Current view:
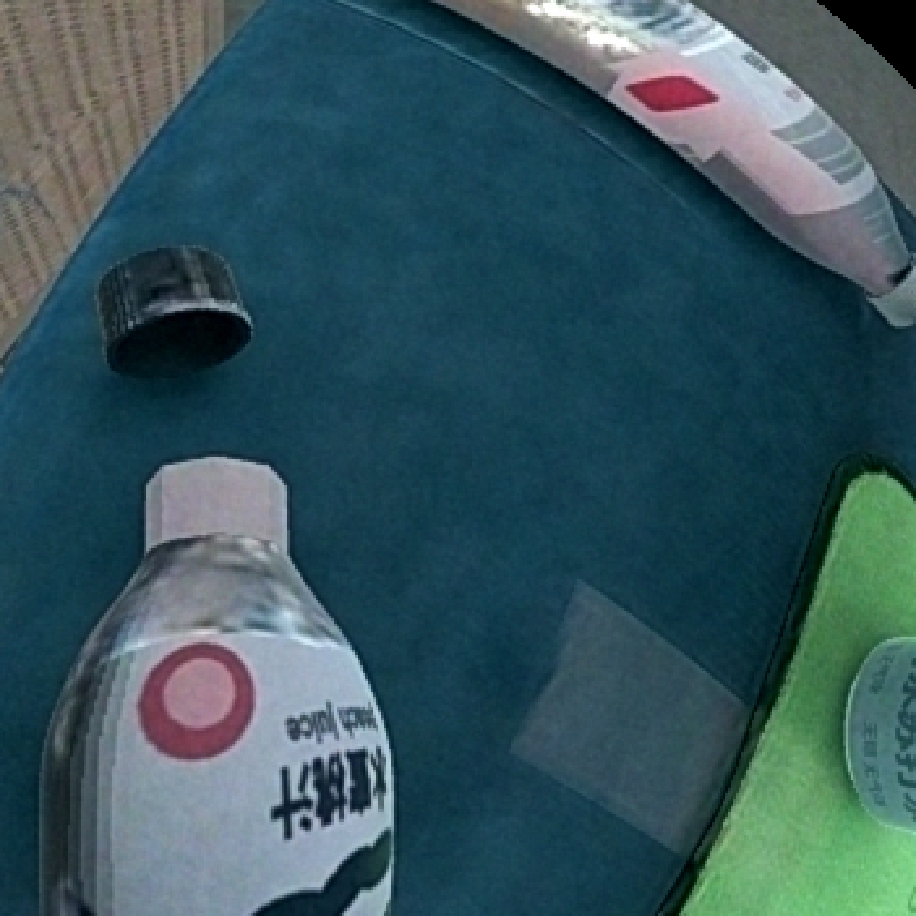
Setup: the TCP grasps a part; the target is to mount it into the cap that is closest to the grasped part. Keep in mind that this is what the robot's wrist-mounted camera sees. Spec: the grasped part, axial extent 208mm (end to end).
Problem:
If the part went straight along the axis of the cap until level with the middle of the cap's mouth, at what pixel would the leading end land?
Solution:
[176, 330]
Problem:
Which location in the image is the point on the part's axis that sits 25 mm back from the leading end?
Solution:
[217, 601]
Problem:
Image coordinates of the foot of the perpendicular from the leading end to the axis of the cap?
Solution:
[217, 494]
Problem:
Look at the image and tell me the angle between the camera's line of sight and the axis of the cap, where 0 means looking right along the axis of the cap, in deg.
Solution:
62.1
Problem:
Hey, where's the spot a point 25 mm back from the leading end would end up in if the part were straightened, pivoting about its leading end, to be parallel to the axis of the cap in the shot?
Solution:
[243, 601]
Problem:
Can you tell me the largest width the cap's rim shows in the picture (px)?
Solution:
132
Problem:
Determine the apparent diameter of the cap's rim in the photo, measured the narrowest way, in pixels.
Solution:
58
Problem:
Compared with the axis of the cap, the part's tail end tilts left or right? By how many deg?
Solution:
11.5° left
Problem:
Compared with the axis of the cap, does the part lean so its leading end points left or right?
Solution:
Right
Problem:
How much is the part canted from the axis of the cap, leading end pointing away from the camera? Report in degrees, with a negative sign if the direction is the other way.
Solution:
6.6
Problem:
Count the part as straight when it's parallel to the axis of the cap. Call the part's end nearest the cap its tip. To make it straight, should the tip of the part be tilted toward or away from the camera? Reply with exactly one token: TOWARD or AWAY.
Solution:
TOWARD
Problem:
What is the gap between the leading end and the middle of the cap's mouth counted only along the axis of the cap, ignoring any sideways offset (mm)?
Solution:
37.4
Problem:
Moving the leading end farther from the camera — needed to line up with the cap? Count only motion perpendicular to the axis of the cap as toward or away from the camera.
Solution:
Yes
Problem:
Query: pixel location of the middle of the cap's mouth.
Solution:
[179, 346]
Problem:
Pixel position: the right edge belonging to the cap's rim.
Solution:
[244, 332]
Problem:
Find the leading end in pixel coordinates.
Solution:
[215, 484]
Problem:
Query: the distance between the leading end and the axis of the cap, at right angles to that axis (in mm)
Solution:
7.7
